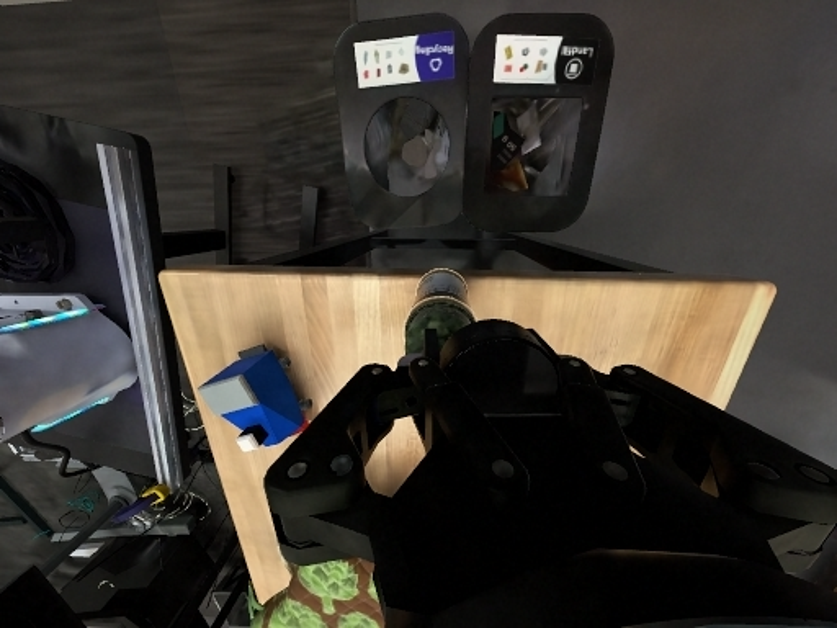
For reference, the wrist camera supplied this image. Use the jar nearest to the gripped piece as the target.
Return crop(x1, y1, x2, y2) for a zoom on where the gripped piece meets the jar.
crop(350, 190, 640, 480)
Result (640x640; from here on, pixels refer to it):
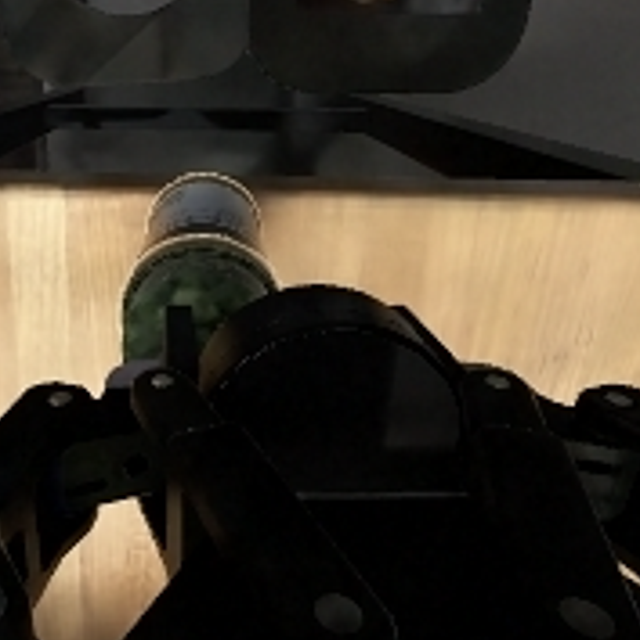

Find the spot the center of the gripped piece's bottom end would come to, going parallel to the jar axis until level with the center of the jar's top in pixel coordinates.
(292, 338)

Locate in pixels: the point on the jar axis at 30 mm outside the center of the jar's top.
(199, 412)

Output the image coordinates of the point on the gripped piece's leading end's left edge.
(193, 407)

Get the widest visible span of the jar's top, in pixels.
161 px

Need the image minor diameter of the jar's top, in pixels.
142 px

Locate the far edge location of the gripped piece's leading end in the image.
(318, 487)

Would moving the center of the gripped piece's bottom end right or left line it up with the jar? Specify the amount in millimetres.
left, 23 mm

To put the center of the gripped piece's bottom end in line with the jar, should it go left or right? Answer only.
left

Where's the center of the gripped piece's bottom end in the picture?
(308, 392)

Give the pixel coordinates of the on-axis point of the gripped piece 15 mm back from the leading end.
(324, 432)

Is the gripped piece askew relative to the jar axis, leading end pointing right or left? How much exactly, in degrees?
left, 3 degrees

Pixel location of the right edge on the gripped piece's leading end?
(427, 376)

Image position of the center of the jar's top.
(200, 350)

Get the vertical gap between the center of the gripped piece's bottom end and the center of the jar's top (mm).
26 mm
